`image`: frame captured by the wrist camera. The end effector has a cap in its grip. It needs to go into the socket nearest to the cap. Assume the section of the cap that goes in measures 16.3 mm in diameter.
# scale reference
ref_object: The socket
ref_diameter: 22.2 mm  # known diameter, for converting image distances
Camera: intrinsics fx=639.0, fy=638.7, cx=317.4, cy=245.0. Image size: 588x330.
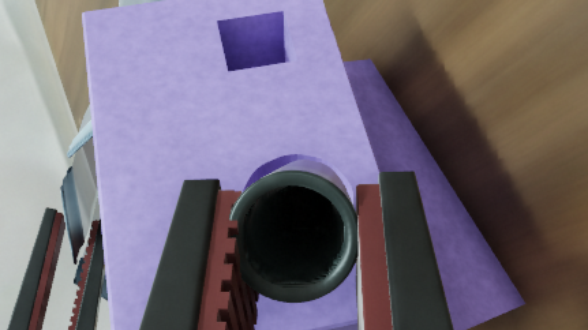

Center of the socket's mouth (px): x=297, y=200
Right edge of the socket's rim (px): x=354, y=200
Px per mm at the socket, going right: 5.1
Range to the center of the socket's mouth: 12.7 cm
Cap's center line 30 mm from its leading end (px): x=296, y=228
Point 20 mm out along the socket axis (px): x=297, y=139
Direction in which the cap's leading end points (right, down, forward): [0.03, -0.19, 0.98]

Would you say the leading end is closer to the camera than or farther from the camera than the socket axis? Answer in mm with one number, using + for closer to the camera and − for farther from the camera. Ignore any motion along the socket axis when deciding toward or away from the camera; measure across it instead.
+5.2

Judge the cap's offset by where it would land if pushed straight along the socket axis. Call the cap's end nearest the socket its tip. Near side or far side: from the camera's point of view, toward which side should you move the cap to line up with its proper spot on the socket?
Far side

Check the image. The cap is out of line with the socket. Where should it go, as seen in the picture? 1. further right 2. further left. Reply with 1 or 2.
2

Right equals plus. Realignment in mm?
-1.6 mm
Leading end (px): x=306, y=201

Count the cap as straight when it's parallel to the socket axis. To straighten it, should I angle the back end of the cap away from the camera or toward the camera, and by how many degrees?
Away from the camera, 38.4 degrees
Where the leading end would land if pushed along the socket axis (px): x=305, y=223
